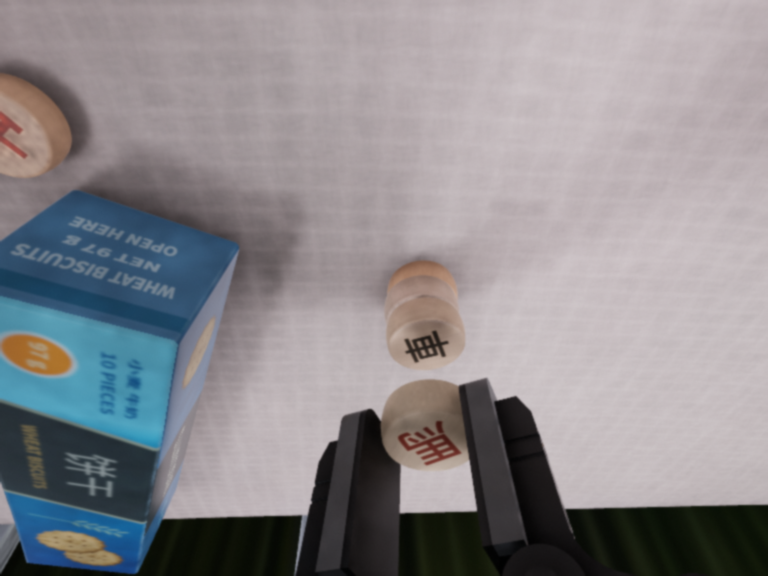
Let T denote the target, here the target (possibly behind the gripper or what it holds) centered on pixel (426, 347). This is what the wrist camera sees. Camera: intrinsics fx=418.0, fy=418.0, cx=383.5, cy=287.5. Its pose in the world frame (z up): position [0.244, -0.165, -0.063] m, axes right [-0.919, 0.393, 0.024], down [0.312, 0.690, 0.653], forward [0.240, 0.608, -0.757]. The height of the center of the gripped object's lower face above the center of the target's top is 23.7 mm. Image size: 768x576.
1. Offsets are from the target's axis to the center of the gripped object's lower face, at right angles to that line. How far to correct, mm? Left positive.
-1.5 mm

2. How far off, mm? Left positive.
1.5 mm
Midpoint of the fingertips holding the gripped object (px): (428, 442)

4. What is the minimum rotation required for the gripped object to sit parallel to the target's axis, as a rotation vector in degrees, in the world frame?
[-8, -1, 0]
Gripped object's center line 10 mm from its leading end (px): (431, 442)

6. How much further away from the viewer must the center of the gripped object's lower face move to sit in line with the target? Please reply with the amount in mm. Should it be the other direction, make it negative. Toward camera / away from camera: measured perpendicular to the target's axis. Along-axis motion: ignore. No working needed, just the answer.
2.3

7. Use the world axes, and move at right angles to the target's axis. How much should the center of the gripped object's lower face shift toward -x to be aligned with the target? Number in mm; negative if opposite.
0.9

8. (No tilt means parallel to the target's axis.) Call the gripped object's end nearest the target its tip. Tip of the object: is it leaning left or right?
Right.

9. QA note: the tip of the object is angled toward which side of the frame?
Right

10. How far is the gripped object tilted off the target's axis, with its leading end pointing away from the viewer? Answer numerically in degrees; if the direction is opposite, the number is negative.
8

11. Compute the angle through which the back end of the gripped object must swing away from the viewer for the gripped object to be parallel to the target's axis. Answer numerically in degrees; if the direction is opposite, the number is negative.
8

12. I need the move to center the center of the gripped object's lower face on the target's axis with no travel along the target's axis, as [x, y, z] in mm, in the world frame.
[-0.9, 2.6, 0.0]
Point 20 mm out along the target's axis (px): (434, 402)
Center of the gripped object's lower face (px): (429, 409)
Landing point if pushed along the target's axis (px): (421, 343)
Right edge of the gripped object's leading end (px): (476, 407)
